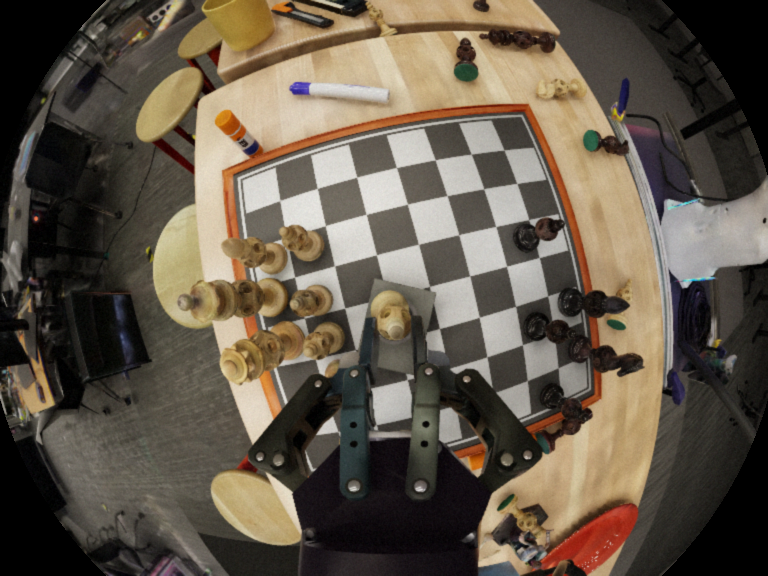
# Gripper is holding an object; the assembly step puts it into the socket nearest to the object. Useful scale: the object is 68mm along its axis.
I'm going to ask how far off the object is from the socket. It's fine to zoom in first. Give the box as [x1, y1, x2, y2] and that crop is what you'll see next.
[330, 250, 430, 350]
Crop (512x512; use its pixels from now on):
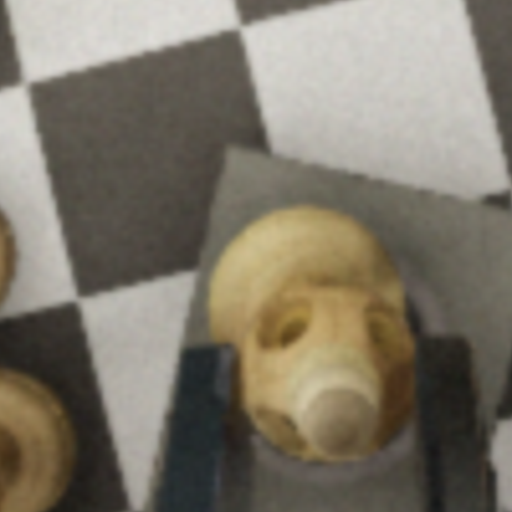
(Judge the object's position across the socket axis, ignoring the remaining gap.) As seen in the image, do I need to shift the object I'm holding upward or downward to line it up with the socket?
downward
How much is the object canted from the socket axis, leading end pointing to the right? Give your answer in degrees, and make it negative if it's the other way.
-4.0
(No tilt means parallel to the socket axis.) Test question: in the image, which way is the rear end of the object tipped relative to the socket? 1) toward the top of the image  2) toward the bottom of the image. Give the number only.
2
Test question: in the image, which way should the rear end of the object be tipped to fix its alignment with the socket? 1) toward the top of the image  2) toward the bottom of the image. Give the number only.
1
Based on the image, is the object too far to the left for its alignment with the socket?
Yes
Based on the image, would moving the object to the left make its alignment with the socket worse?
Yes
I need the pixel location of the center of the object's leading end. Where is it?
(303, 302)
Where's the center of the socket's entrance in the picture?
(329, 362)
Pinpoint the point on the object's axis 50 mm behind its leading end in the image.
(334, 387)
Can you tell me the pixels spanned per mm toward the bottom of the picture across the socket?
6.5
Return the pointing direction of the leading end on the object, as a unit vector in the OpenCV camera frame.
[-0.05, -0.12, 0.99]
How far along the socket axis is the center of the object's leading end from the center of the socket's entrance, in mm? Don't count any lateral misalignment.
Unclear when looking along the axis: roughly 0 to 14 mm. A look from the side would settle it.
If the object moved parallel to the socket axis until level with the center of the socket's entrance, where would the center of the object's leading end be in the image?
(303, 299)
